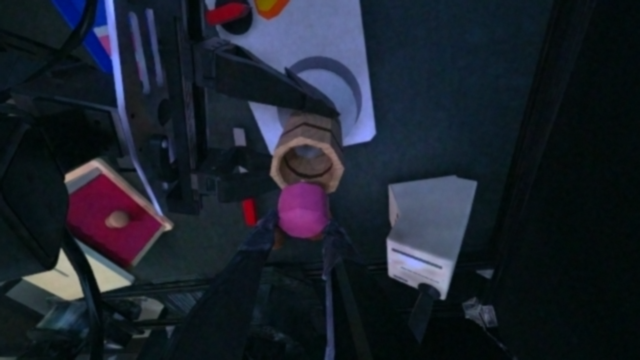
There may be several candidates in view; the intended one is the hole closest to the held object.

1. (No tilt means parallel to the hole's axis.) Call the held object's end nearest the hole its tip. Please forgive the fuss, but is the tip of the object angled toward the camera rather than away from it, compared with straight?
Yes

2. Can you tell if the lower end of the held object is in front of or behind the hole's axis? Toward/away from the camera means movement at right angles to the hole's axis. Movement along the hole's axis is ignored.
behind

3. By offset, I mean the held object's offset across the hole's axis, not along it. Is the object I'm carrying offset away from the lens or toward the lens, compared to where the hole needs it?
It's offset away from the lens.

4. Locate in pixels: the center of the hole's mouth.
(306, 171)

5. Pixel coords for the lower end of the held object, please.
(304, 191)

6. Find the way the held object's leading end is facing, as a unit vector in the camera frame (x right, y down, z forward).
[0.01, -0.78, 0.63]

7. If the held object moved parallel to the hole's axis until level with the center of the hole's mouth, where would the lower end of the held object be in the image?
(305, 184)

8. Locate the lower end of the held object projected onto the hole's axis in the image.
(305, 178)

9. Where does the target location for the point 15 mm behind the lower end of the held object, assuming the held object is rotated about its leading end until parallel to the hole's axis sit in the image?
(301, 208)

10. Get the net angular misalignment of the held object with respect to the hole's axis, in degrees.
16
